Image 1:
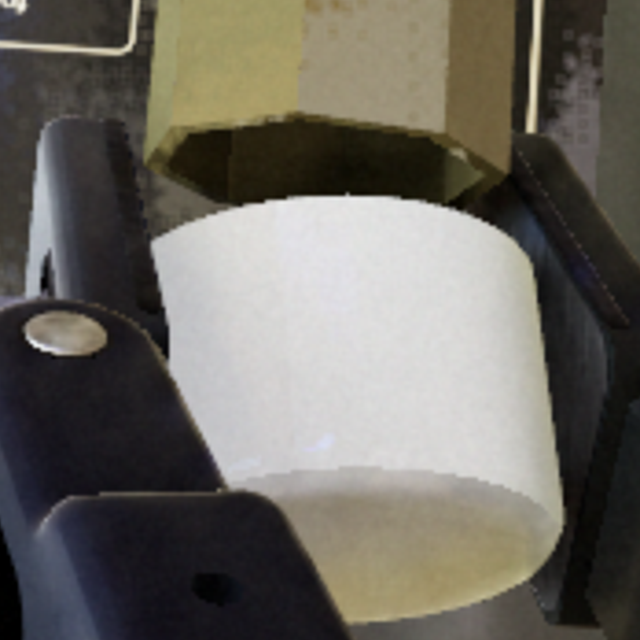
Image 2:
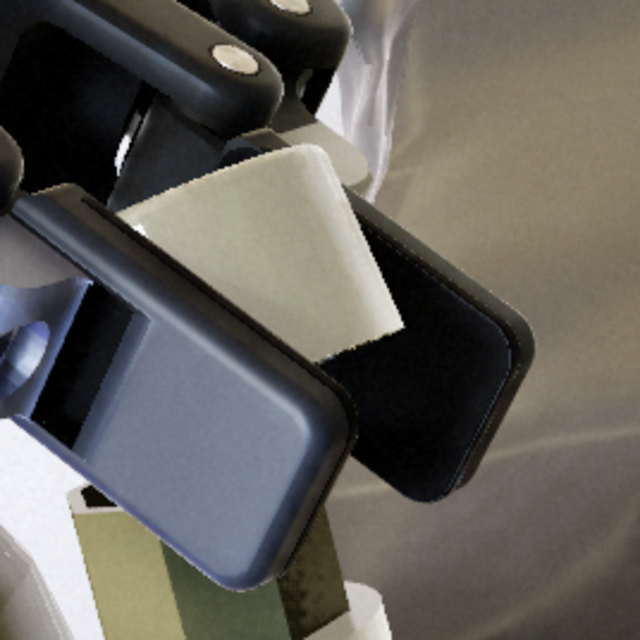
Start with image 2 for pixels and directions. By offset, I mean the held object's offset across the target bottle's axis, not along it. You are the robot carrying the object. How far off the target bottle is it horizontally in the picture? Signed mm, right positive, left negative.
+8.6 mm

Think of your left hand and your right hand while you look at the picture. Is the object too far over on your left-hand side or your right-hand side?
It's too far over on the right-hand side.

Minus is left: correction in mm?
-8.6 mm

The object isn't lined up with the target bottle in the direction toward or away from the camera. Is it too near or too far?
Too near

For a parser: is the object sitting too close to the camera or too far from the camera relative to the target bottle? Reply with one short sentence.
It is too close to the camera.

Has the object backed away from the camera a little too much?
No

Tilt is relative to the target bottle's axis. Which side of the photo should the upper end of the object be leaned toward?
The right.

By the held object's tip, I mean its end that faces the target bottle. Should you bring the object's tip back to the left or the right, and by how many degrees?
The left, 9°

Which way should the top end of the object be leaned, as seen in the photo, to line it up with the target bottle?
Right

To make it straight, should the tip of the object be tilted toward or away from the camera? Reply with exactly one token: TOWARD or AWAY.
AWAY

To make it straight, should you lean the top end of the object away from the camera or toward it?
toward

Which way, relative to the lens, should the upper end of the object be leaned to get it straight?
Toward the lens
